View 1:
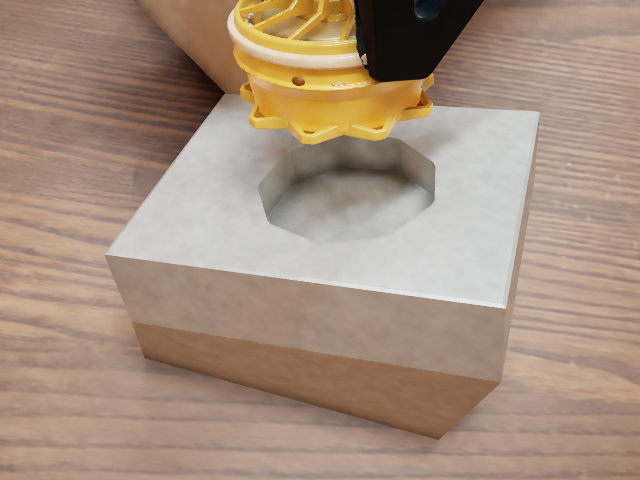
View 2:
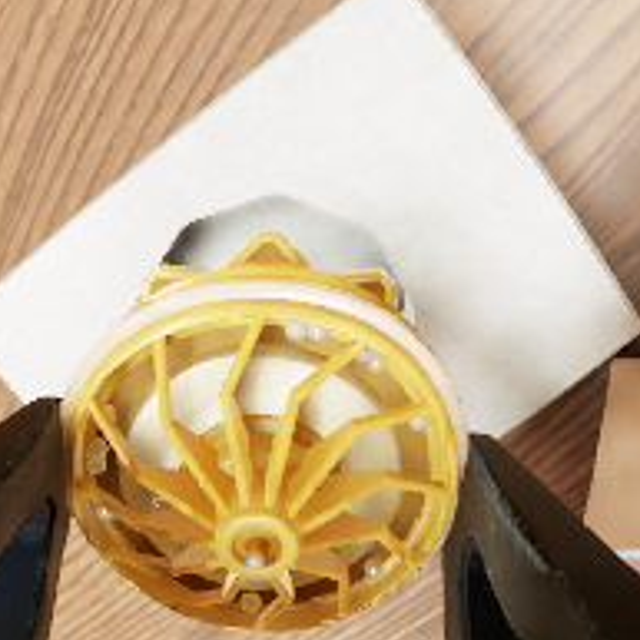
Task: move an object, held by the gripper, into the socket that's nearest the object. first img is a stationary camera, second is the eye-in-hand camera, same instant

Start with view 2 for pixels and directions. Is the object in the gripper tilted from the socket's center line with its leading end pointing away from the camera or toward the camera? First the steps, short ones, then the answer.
Leading end at (266, 396)
30 mm back along its center line: (255, 515)
If it were straight, that would be at (257, 500)
The difference has a component of 14.8 px away from the camera
At about 7.42 px/mm, that's 14.8 / 7.42 = 2.0 mm
Its back end leans asin(2.0 / 30) = 4° that way, so its leading end points toward the camera
Final answer: toward
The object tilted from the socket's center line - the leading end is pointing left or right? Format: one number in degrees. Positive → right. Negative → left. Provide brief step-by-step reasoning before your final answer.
Leading end at (266, 396)
30 mm back along its center line: (255, 515)
If it were straight, that would be at (257, 500)
The difference has a component of 1.6 px left
At about 8.89 px/mm, that's 1.6 / 8.89 = 0.2 mm
Its back end leans asin(0.2 / 30) = 0° that way
Final answer: 0
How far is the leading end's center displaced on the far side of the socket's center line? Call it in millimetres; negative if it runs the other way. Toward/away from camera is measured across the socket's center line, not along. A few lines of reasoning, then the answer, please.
View 2: leading end at (266, 396), socket at (274, 334)
View 1: leading end at (338, 96), socket at (347, 184)
Let g be the gap along the axis, d the offset away from view 2's camera, and s the offset to the right in view 2
s ≈ -0.4 mm
In view 2 it looks 9.3 mm out along the axis: 0.32 g + 0.95 d = 9.3
In view 1 it looks 22.8 mm out along the axis: 0.8 g + 0.27 d + 0.53 s = 22.8
Solving: g = 28.7 mm, d = 0.1 mm
Final answer: 0.1
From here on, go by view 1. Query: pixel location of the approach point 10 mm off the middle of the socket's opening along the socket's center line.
(343, 154)
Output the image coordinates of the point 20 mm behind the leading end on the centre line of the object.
(334, 22)
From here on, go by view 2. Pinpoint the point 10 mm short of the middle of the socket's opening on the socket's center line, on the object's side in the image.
(272, 353)
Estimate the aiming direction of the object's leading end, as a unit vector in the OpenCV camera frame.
[0.01, -0.28, 0.96]
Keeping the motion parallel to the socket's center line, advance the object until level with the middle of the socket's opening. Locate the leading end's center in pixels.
(271, 334)
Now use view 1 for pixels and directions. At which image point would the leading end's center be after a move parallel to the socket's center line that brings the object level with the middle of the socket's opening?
(348, 184)
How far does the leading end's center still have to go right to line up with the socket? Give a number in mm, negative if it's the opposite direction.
-0.3
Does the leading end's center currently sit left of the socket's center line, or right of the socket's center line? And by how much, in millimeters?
right, 0.3 mm
